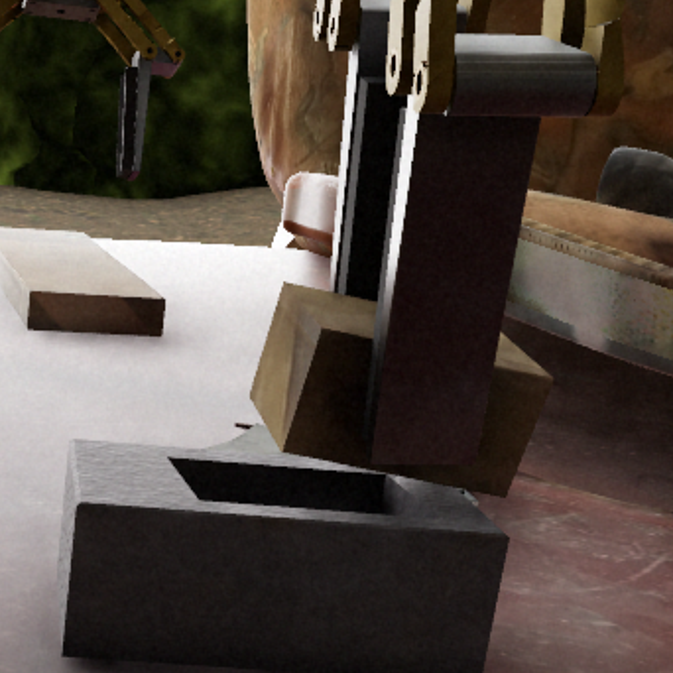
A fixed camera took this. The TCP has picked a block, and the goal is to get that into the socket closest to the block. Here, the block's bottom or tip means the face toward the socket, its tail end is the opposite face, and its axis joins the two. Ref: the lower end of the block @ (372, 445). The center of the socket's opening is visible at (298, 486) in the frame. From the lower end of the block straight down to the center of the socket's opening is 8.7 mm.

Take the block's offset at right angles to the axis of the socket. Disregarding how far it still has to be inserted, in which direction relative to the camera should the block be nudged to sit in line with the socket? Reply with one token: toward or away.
toward
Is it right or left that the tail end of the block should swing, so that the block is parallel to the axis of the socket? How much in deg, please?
Left, 9.2°
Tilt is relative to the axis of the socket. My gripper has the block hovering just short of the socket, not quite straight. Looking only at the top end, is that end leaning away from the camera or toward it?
Toward the camera.
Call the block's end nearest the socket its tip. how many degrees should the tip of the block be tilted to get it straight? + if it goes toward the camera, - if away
+7.0°
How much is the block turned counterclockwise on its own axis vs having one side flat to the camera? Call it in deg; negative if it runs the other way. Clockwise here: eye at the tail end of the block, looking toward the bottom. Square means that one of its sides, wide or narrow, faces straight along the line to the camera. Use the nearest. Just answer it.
19.2
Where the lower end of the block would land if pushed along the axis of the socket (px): (366, 482)
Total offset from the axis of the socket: 18.6 mm
